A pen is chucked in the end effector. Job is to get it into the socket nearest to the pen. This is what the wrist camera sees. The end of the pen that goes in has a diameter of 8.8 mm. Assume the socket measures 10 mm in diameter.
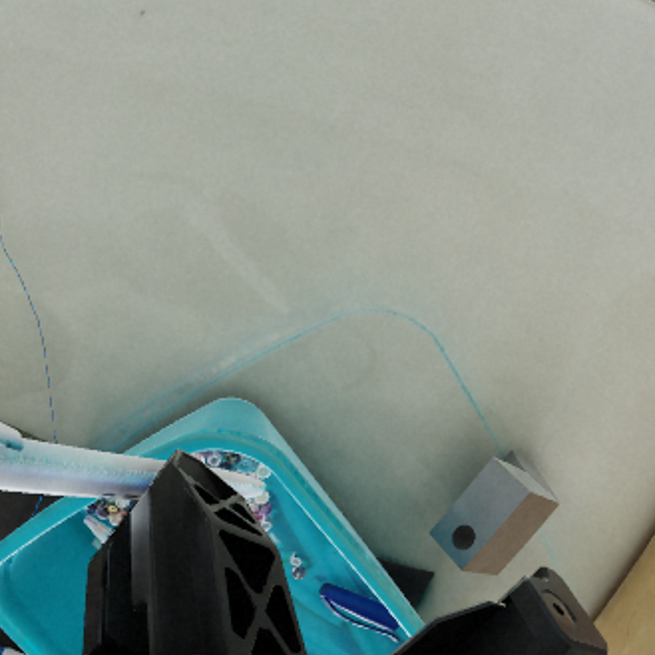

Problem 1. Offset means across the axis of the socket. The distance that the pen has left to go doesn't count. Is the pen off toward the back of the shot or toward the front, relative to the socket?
Toward the back
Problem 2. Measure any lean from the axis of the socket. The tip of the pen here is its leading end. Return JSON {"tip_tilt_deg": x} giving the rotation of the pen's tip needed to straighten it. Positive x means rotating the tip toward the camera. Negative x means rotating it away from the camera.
{"tip_tilt_deg": 9}
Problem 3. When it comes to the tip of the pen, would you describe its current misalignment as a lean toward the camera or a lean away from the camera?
Away
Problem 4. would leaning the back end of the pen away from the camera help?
yes
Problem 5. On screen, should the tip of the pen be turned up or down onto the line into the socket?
down
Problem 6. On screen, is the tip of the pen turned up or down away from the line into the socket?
up
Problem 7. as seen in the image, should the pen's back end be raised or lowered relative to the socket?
it should be raised.
